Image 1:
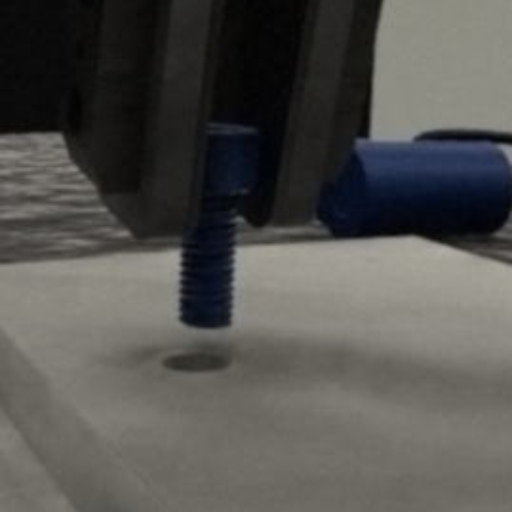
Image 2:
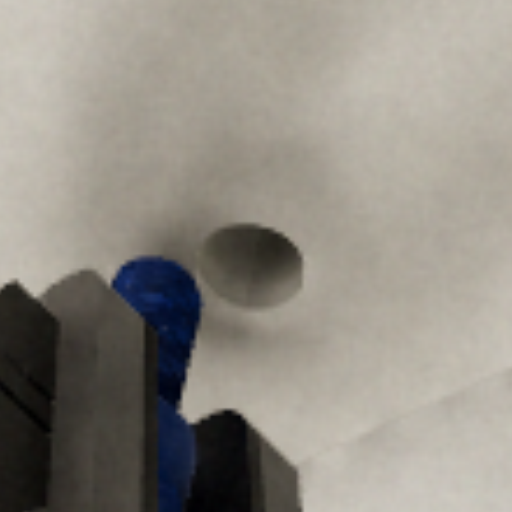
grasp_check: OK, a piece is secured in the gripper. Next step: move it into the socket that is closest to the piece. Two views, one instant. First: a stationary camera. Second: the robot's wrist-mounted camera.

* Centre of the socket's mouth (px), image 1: (196, 361)
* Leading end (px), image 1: (205, 322)
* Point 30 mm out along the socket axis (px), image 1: (199, 131)
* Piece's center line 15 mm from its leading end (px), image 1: (209, 213)
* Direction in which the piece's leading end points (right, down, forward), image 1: [-0.10, 0.96, 0.27]
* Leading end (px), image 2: (157, 293)
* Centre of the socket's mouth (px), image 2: (250, 269)
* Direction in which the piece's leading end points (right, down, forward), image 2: [0.10, -0.63, 0.77]
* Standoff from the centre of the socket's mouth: 3.4 mm
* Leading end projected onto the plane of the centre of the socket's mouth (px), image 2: (164, 267)
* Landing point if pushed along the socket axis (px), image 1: (205, 346)
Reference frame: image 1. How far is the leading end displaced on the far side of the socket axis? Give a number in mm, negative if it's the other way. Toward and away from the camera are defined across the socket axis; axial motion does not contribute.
7.3
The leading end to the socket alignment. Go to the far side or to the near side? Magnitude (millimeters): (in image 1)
Near side, 7.3 mm
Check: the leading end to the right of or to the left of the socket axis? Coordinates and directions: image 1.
Right
